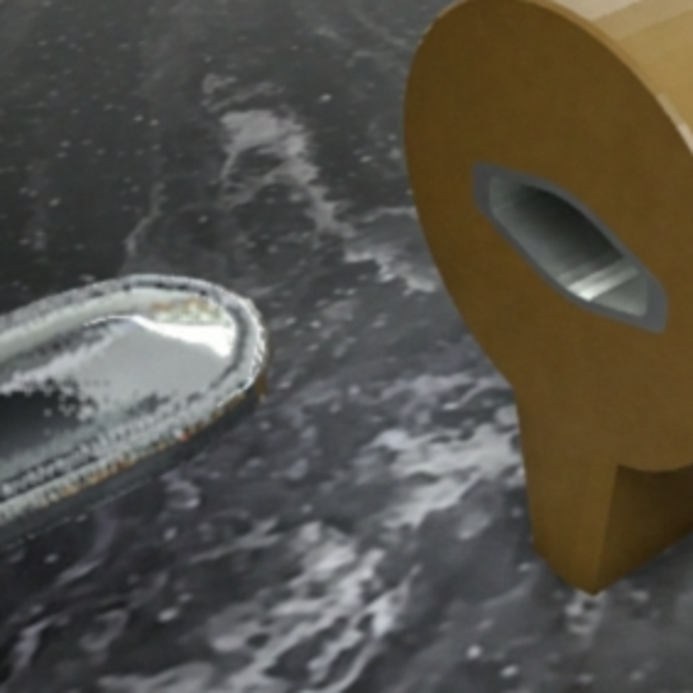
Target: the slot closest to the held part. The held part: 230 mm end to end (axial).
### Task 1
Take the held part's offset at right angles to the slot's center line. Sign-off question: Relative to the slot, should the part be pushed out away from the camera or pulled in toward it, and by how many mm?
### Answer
In toward the camera, 1.0 mm
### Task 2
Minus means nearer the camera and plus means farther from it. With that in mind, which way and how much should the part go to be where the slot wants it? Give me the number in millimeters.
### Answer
-1.0 mm
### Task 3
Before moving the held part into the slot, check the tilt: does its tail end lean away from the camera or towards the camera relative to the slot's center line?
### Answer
Away
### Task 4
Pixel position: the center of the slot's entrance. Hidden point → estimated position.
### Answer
[566, 245]
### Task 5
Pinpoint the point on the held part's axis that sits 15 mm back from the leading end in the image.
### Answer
[82, 391]
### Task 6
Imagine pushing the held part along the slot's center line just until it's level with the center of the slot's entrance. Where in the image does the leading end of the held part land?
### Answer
[529, 186]
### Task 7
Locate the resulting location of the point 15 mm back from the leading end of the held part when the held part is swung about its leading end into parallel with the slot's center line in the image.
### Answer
[85, 392]
